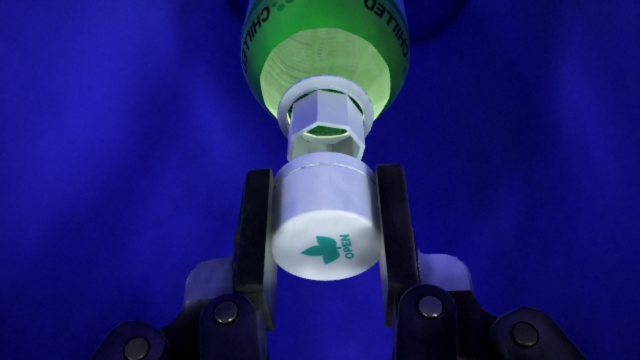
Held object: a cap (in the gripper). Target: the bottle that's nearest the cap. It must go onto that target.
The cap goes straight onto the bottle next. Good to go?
Not yet. Tilt the cap's tail end 5 deg nearer to the camera, pivoting on its leading end. Shift the cap 4.4 mm further from the camera. Then push it straight on.
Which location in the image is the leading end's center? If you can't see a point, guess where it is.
(325, 189)
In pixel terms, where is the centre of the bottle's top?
(325, 152)
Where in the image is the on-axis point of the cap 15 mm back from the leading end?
(326, 232)
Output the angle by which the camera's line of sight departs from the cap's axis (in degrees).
48
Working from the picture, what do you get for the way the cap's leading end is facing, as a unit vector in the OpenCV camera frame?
[-0.02, -0.73, 0.69]
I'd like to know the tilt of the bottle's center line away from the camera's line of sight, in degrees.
39
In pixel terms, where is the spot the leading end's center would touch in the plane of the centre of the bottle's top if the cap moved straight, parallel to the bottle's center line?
(324, 141)
